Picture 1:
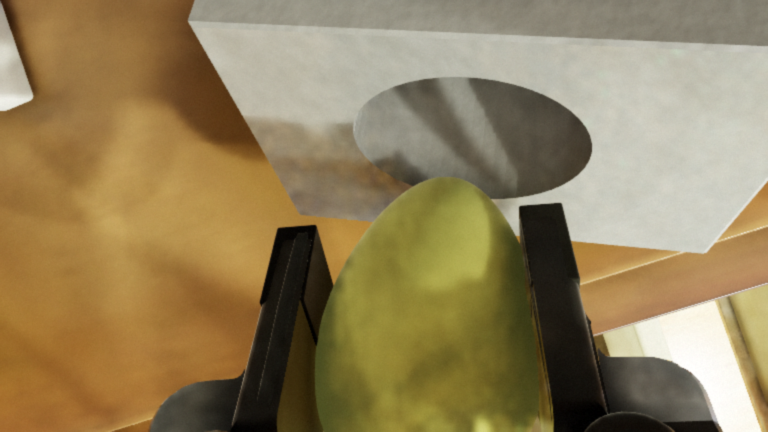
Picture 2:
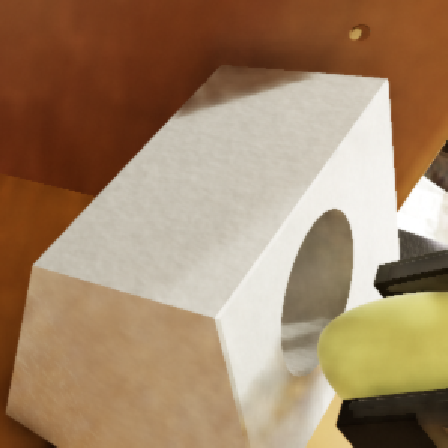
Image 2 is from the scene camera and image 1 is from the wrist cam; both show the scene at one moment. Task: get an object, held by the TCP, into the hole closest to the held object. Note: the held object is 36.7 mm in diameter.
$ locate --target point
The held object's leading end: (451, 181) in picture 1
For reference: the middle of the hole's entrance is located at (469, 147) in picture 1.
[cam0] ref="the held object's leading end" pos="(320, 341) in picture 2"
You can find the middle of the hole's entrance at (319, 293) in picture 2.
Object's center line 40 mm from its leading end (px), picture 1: (423, 406)
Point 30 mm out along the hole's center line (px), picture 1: (447, 325)
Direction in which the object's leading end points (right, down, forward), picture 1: [0.15, -0.91, 0.39]
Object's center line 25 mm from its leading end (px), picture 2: (432, 373)
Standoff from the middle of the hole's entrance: 0.2 mm
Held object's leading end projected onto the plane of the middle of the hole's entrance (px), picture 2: (319, 341)
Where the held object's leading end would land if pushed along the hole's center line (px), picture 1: (451, 180)

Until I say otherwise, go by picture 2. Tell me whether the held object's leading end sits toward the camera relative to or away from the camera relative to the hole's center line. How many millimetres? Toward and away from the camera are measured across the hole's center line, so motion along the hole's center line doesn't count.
Away, 7.1 mm

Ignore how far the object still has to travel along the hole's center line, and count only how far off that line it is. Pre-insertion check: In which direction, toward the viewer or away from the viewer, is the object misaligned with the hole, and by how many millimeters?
Away from the viewer, 7.1 mm

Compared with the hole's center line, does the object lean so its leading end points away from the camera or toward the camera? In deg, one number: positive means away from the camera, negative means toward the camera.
0

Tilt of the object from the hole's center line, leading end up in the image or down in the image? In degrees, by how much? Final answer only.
0°

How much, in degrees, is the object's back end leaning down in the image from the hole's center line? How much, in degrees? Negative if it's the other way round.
0

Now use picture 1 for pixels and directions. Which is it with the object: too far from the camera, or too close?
Too far from the camera, 12.6 mm.

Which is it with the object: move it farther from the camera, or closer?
Move it closer to the camera, 12.6 mm.

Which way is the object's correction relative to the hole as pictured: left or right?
Right

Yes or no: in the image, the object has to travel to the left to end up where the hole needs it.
No
